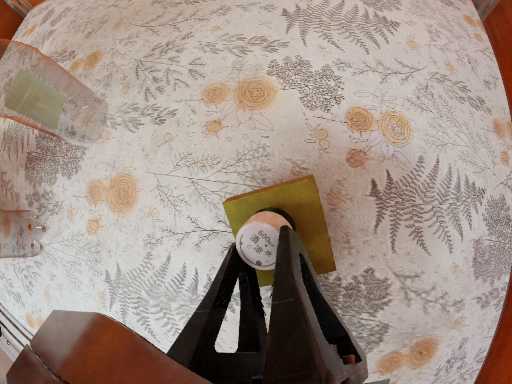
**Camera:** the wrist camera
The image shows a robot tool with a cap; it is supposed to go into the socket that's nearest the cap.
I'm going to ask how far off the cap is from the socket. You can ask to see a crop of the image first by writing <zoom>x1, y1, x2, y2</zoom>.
<zoom>230, 180, 340, 290</zoom>
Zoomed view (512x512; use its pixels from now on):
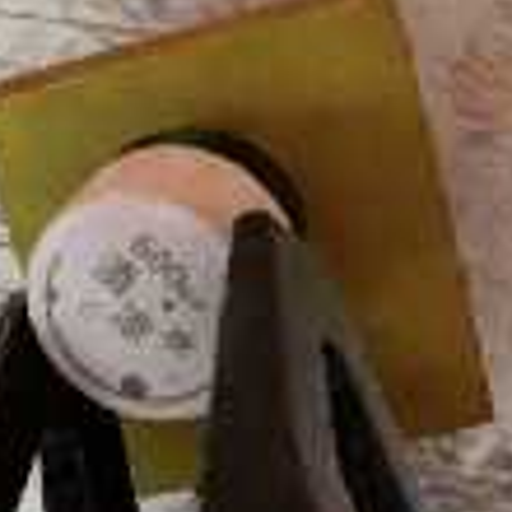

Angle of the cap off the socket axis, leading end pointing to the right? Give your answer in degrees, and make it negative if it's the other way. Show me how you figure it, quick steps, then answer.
Leading end at (182, 259)
10 mm back along its center line: (154, 294)
If it were straight, that would be at (173, 293)
The difference has a component of 18.1 px to the left
At about 8.85 px/mm, that's 18.1 / 8.85 = 2.0 mm
Its back end leans asin(2.0 / 10) = 12° that way, so its leading end points to the right
Answer: 12

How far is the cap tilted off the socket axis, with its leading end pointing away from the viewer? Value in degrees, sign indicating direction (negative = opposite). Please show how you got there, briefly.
Leading end at (182, 259)
10 mm back along its center line: (154, 294)
If it were straight, that would be at (173, 293)
The difference has a component of 5.9 px away from the viewer
At about 7.95 px/mm, that's 5.9 / 7.95 = 0.7 mm
Its back end leans asin(0.7 / 10) = 4° that way, so its leading end points toward the viewer
Answer: -4

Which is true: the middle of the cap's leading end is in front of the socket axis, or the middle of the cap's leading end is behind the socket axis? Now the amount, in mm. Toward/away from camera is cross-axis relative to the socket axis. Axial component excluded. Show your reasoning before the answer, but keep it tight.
Leading end at (182, 259), socket at (193, 235)
Gap along the axis ≈ 13.9 mm
Pushed straight in, it lands at (192, 218)
Its miss has a component of 16.2 px toward the viewer
Scale that way ≈ 6.98 px/mm
Offset = 16.2 / 6.98 = 2.3 mm
Answer: 2.3 mm in front

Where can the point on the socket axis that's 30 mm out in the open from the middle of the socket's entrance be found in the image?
(169, 336)

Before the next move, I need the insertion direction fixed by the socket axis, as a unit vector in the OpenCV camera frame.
[0.15, -0.22, 0.96]

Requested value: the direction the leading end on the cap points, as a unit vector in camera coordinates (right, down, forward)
[0.36, -0.24, 0.90]

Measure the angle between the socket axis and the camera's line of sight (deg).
22

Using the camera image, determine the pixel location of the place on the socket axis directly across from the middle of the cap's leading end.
(183, 277)
